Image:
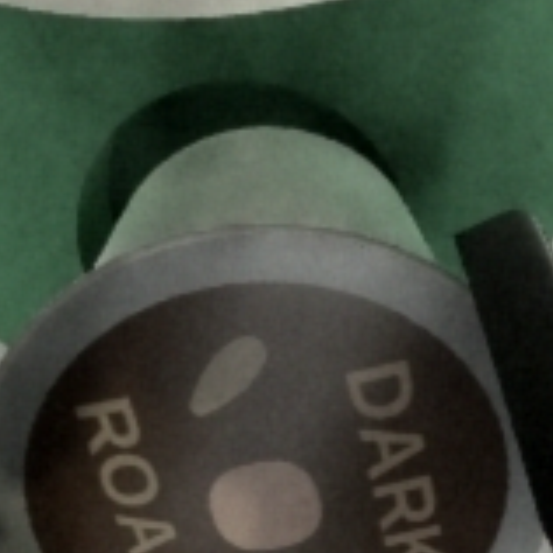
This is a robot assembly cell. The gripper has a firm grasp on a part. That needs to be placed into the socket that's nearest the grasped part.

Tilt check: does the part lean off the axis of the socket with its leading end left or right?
Left
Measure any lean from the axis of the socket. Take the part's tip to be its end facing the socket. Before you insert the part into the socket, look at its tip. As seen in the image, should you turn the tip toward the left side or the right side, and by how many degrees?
The right side, 7 degrees
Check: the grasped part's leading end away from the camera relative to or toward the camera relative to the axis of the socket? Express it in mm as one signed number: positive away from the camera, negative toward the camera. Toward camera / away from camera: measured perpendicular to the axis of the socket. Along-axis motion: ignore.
-1.4
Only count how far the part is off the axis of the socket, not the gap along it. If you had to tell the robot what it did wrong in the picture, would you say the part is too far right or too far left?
I'd say it's too far right.
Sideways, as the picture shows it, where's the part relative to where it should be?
Too far right
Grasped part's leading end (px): (265, 273)
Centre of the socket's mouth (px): (240, 244)
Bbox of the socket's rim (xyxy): [76, 80, 409, 389]
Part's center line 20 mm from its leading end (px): (265, 358)
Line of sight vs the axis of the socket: 25°
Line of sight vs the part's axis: 26°
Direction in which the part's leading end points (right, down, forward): [0.01, -0.51, 0.86]
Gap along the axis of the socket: 8.3 mm
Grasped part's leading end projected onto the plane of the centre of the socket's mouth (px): (274, 244)
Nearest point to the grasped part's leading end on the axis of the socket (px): (230, 272)
